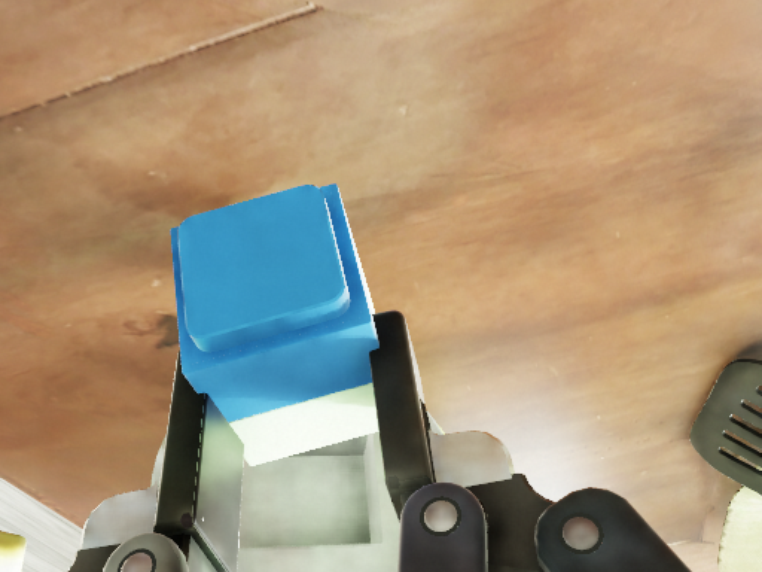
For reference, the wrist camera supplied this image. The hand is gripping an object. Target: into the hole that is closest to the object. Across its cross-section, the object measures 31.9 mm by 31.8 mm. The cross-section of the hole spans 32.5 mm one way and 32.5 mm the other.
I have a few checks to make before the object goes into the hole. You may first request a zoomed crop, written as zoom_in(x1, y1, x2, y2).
zoom_in(50, 122, 500, 572)
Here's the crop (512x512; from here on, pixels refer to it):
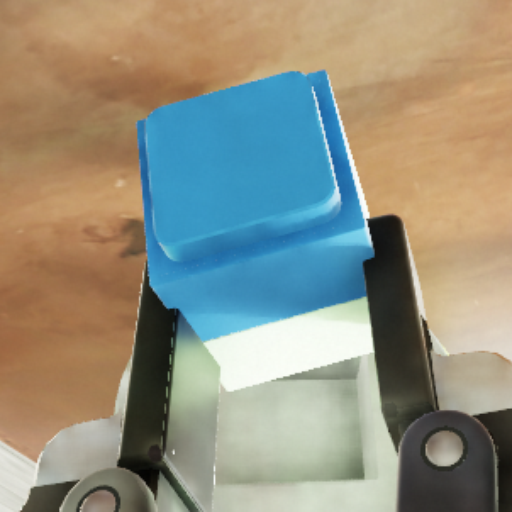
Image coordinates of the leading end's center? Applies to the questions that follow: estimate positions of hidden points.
(299, 291)
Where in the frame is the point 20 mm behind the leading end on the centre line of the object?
(272, 234)
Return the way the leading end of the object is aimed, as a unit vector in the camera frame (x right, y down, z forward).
[0.16, 0.57, 0.81]
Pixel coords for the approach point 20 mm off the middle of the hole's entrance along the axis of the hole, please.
(300, 358)
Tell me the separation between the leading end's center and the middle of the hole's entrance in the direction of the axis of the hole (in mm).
34.2 mm
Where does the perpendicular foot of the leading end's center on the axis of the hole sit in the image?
(306, 318)
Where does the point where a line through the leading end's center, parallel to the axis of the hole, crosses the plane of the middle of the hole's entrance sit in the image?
(289, 381)
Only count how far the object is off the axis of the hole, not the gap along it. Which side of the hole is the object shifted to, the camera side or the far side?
The far side, 5.6 mm.
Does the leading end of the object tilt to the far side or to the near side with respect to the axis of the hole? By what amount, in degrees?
Far side, 7 deg
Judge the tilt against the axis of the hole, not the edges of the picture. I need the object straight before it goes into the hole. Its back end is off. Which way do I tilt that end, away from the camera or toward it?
Away from the camera.
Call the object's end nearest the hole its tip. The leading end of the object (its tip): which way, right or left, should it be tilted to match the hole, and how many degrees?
Left, 16°
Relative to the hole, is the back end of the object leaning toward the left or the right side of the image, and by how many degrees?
Toward the left side, 16 degrees
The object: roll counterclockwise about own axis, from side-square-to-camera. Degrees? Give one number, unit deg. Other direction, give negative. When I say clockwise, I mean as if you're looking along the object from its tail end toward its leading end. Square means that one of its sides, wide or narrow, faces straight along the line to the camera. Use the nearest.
-12
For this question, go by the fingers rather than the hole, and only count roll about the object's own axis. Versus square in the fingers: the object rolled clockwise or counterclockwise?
Counterclockwise
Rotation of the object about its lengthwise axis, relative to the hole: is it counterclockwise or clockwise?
Counterclockwise
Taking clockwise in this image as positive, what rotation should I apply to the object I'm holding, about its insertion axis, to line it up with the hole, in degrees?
+7°
